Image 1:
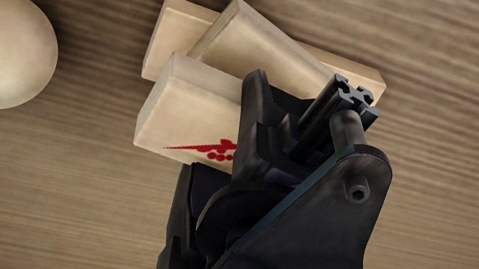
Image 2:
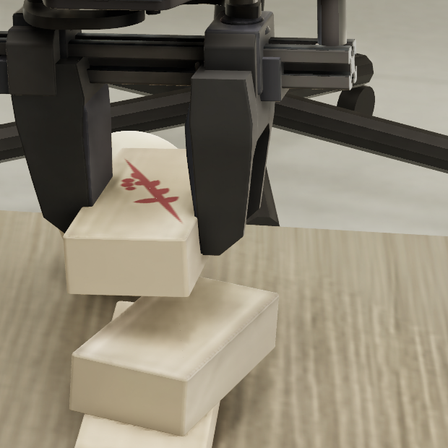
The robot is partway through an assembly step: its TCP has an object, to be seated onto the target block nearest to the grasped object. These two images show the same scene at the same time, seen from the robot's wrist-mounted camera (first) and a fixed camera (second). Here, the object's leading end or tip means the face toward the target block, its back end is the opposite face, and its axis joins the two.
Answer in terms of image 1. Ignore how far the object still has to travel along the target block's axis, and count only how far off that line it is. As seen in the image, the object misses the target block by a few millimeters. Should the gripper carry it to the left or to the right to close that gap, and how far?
To the right, 14.8 mm
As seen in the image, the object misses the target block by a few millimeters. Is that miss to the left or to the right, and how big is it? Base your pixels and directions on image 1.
To the left, 14.8 mm
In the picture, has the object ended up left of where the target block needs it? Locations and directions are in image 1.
Yes
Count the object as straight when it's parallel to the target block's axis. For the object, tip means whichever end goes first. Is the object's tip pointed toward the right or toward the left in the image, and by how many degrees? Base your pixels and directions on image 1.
Toward the right, 3°
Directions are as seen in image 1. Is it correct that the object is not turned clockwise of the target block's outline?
Yes
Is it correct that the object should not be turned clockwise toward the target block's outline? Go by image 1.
No
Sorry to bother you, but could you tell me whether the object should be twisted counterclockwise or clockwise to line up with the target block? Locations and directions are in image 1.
Clockwise
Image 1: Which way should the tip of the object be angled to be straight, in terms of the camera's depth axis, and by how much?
Away from the camera, 6°
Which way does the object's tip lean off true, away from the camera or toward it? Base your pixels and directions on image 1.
Toward
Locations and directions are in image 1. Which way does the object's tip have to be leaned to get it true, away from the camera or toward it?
Away
